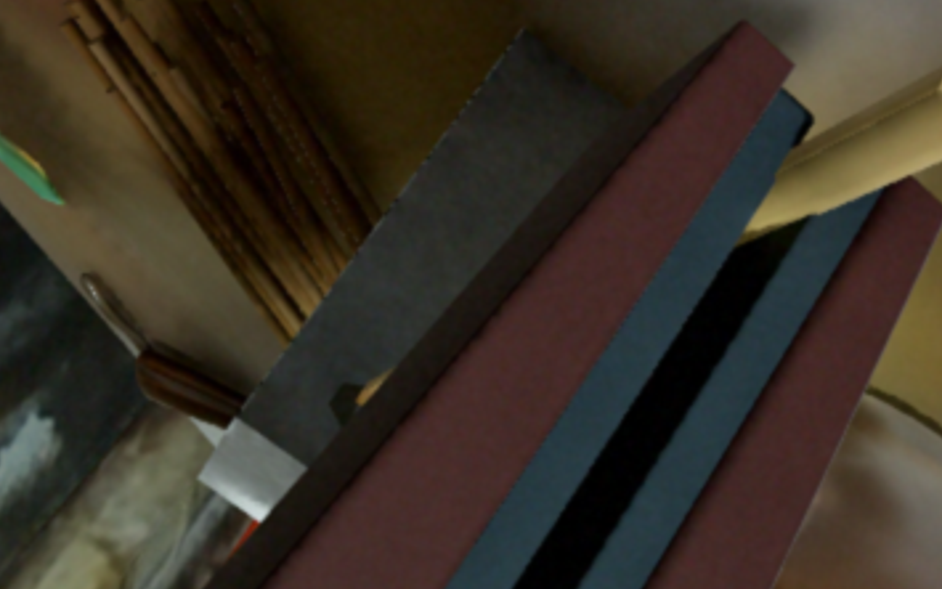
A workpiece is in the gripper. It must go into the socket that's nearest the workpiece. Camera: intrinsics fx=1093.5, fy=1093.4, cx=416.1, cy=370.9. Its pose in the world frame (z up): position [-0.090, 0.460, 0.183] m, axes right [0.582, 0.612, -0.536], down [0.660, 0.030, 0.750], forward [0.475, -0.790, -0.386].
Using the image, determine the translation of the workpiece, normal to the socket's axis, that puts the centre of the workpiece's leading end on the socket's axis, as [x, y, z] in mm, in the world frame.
[0.5, 0.2, -0.5]

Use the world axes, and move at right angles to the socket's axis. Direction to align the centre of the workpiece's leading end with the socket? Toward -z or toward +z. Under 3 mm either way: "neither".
neither

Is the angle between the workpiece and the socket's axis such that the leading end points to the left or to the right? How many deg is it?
Right, 0.9 degrees

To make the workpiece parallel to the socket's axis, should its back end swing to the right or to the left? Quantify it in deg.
Right, 0.9 degrees

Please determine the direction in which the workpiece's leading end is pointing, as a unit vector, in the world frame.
[0.38, -0.92, -0.12]

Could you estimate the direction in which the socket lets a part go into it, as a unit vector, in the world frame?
[0.44, -0.90, 0.00]

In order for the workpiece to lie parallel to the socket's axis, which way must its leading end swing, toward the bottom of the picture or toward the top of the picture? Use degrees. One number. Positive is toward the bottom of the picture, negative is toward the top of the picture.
7.8

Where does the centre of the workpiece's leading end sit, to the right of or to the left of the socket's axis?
Left

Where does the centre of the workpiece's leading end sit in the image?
(360, 400)

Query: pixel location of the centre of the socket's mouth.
(357, 408)

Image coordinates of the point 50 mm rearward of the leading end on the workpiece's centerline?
(454, 355)

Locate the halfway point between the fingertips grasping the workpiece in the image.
(730, 204)

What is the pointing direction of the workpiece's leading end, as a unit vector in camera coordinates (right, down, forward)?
[-0.27, 0.13, 0.95]

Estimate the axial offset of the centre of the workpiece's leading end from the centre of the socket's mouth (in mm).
5.4 mm

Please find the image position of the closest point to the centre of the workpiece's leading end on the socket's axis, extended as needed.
(365, 400)

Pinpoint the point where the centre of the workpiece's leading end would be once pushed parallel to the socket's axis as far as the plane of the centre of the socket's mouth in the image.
(352, 408)

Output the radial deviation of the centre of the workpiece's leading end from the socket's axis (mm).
0.8 mm
